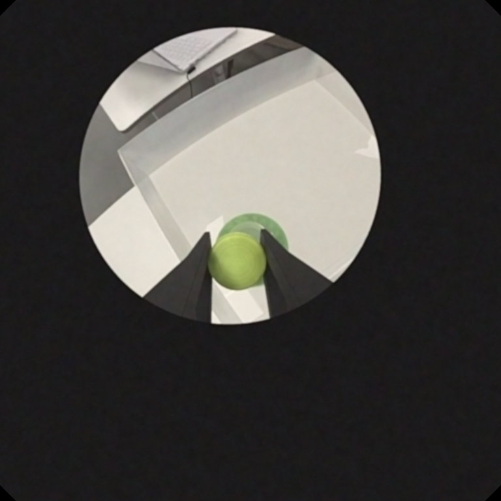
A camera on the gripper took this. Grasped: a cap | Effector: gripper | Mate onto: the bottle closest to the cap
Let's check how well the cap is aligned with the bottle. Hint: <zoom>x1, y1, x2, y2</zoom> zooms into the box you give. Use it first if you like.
<zoom>170, 170, 330, 330</zoom>
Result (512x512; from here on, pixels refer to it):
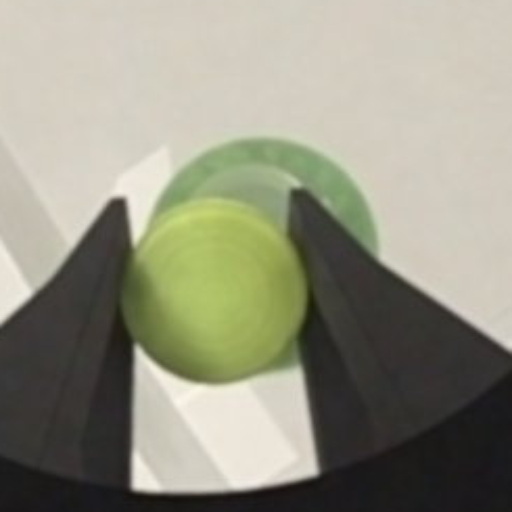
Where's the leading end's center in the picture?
(213, 287)
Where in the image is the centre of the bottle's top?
(246, 226)
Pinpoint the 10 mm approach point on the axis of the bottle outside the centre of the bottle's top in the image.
(242, 218)
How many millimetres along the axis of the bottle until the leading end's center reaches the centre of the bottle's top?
Can't tell exactly when looking along the axis: roughly 15 to 31 mm. A side view would settle it.
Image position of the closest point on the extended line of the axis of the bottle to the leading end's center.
(237, 209)
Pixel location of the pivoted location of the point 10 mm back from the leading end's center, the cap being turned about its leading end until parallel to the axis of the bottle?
(205, 283)
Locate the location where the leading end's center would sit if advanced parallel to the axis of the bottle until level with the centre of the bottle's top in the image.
(225, 294)
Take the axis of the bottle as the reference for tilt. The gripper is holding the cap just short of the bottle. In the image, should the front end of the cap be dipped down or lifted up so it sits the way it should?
down
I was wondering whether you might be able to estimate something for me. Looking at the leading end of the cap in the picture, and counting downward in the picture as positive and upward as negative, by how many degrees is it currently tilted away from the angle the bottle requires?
-10.9°
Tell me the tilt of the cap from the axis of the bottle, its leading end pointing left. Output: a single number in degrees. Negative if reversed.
7.5
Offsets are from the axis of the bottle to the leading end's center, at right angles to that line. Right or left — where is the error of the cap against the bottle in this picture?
Left
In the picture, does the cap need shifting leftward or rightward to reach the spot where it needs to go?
It needs shifting rightward.
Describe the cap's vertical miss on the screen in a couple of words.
Too far down
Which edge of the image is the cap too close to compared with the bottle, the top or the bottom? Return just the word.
bottom
